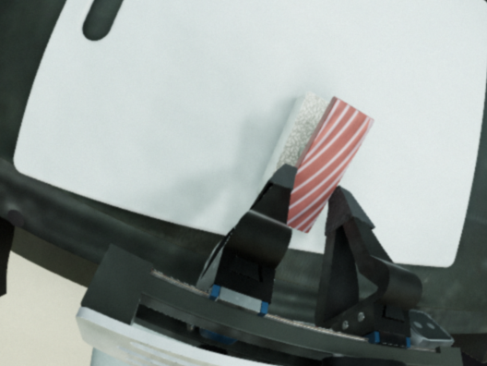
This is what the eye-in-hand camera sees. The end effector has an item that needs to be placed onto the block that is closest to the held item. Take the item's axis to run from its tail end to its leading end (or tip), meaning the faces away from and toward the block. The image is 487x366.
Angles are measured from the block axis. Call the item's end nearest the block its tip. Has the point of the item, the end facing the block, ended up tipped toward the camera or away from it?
Away from it
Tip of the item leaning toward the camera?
No
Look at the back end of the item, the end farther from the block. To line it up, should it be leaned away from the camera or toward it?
Away
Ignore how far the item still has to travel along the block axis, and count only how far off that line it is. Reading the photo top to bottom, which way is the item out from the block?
Toward the bottom
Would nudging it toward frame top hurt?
No
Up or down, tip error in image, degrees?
Up 18°
